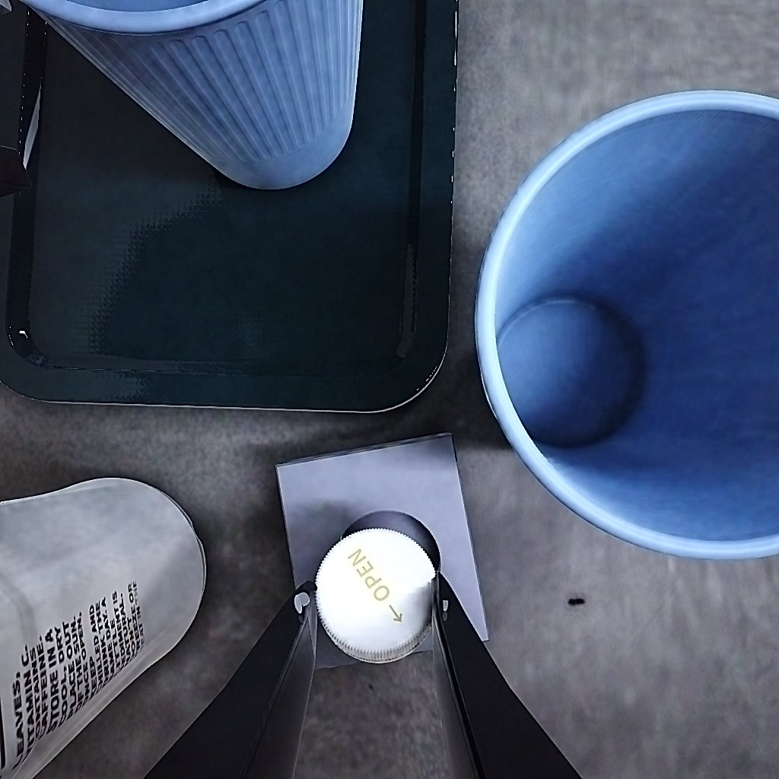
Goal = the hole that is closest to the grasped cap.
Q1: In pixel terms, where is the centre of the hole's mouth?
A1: (387, 564)
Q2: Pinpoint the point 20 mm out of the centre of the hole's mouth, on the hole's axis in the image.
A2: (384, 581)
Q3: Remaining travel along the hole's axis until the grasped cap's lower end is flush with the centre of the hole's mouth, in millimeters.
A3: Hard to tell from nearly end-on: about 16 to 36 mm. A side view would help.
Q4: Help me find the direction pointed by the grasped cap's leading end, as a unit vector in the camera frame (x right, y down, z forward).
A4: [0.05, 0.51, 0.86]
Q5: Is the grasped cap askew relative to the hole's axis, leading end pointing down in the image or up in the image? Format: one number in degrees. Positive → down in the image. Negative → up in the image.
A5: 27.8
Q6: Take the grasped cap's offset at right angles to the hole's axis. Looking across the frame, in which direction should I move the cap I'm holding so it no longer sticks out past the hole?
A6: To the right.
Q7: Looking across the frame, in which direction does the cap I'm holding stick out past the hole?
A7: To the left.
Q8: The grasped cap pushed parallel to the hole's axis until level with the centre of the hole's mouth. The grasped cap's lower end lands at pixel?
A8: (383, 580)
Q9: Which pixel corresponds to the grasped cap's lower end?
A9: (379, 601)
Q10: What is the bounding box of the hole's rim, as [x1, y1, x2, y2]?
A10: [334, 510, 440, 618]
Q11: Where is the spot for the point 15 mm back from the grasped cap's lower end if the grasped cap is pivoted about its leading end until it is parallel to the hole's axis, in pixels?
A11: (376, 619)
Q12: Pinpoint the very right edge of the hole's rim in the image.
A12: (440, 564)
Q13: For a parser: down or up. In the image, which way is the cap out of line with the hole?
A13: down
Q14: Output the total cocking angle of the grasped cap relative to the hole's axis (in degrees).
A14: 27.9 degrees
